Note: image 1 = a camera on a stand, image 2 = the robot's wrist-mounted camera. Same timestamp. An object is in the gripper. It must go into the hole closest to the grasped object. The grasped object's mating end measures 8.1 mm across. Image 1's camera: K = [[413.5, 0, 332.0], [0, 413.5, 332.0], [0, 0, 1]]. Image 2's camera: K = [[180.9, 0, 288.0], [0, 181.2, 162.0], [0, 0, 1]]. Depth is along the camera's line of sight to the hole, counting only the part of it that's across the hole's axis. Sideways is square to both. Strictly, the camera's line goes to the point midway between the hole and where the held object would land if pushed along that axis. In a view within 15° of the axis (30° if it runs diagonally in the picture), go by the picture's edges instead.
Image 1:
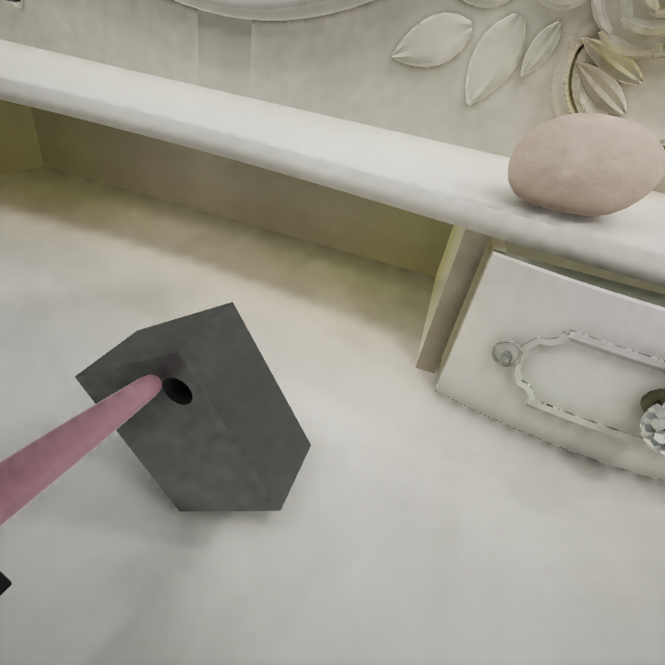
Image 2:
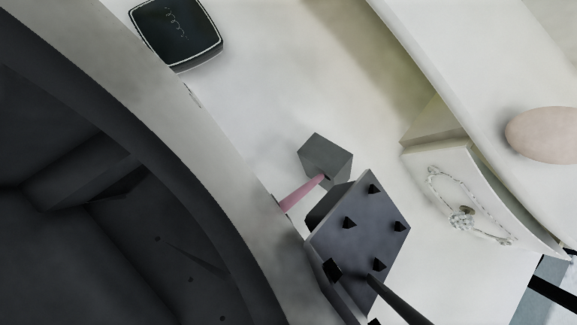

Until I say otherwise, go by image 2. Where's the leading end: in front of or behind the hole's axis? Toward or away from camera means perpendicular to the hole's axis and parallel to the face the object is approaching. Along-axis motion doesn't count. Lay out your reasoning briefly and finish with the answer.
Image 2: leading end at (323, 174), hole at (326, 177)
Image 1: leading end at (158, 379), hole at (177, 391)
Let g be the gap along the axis, d the offset away from image 2's camera, and s the offset to the right in image 2
s ≈ -3.5 mm
In image 2 it looks 0.0 mm out along the axis: 0.97 g + 0.26 d = 0.0
In image 1 it looks -5.5 mm across the axis (right is positive): 0.76 d + 0.65 s = -5.5
Solving: g = 1.1 mm, d = -4.2 mm
=> In front
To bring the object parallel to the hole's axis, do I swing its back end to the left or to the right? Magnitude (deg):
Right, 11°
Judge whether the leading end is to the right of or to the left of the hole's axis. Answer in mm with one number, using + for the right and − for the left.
-3.5
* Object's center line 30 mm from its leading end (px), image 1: (40, 464)
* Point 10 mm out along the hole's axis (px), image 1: (152, 417)
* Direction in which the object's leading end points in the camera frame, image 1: [0.47, -0.47, 0.75]
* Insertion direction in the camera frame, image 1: [0.30, -0.50, 0.81]
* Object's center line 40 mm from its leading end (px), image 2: (286, 203)
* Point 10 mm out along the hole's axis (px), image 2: (319, 185)
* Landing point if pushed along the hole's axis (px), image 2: (324, 173)
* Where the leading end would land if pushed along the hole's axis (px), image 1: (161, 377)
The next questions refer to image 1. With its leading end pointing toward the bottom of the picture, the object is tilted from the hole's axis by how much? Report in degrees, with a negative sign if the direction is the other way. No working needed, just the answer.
7
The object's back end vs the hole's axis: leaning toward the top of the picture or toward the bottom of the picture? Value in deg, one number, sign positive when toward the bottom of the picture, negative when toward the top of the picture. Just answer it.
-7
